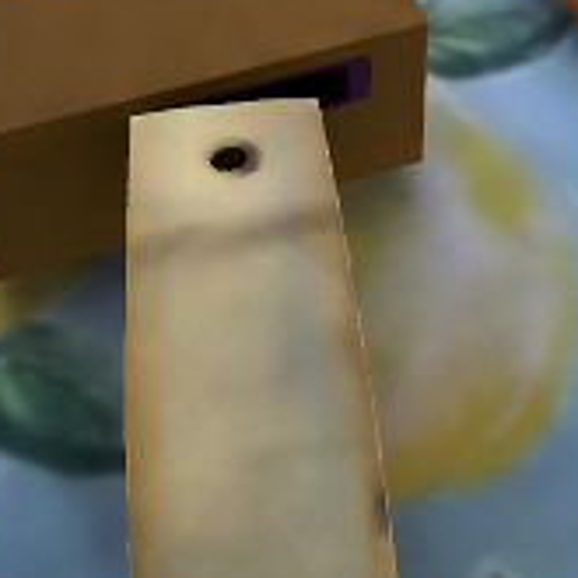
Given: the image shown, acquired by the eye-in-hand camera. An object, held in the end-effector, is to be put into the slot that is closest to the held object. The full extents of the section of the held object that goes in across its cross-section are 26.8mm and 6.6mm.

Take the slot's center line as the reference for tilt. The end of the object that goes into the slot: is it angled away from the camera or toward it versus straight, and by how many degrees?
Away from the camera, 10°
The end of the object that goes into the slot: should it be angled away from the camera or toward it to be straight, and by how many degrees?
Toward the camera, 10°
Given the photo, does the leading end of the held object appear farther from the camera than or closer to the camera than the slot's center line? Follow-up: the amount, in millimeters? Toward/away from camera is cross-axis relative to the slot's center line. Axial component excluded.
5.4 mm closer
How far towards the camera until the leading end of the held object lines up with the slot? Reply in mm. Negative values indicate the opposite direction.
-5.4
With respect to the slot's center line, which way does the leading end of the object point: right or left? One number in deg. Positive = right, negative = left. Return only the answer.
11
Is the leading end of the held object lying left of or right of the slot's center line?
Left
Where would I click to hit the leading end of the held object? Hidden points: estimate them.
[221, 118]
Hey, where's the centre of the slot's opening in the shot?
[259, 106]
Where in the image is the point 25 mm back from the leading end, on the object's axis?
[233, 236]
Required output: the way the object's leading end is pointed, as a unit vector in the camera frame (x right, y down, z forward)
[-0.12, -0.60, 0.79]
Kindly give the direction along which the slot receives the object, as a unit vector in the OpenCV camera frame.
[-0.36, -0.65, 0.67]
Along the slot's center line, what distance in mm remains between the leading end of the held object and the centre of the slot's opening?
4.2 mm
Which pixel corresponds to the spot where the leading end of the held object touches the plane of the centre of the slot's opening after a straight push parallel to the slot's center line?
[213, 99]
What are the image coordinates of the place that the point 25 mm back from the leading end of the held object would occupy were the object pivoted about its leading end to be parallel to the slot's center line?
[280, 244]
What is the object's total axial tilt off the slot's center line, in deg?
15
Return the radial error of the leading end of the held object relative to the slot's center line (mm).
7.7
